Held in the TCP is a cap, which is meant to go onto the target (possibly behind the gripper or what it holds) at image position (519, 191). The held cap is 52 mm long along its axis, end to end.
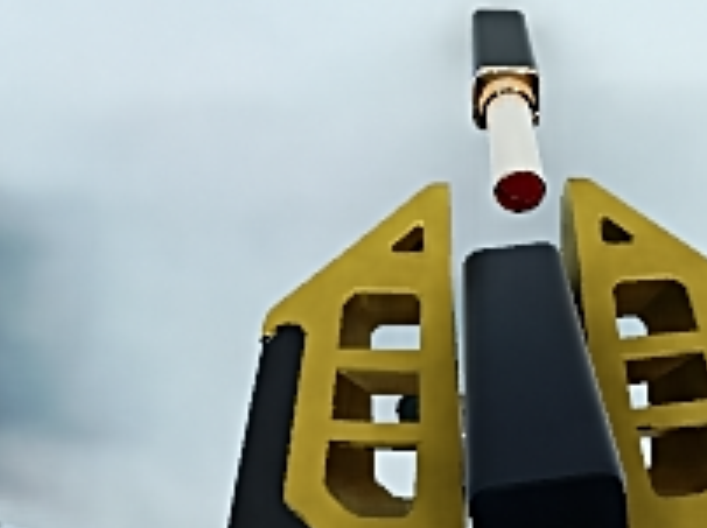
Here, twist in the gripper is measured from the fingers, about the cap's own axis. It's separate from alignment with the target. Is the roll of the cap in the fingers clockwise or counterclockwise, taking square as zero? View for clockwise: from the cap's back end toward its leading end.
counterclockwise
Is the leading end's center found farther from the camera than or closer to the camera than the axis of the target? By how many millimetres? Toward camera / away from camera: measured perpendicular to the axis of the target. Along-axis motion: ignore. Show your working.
Leading end at [515, 288], target at [519, 191]
Gap along the axis ≈ 23.4 mm
Pushed straight on, it lands at [506, 207]
Its miss has a component of 14.3 px farther from the camera
Scale that way ≈ 4.72 px/mm
Offset = 14.3 / 4.72 = 3.0 mm
Final answer: farther, 3.0 mm
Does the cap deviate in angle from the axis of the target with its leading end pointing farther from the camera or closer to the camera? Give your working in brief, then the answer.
If it were straight, the cap would be seen about 38° from end-on
It's seen about 29° from end-on
Its back end leans 38 - 29 = 9° closer to the camera, so its leading end points farther from the camera
Final answer: farther
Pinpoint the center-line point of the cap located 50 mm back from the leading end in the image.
[549, 517]
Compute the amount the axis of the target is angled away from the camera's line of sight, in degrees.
31°
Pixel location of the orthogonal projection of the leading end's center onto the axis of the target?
[531, 270]
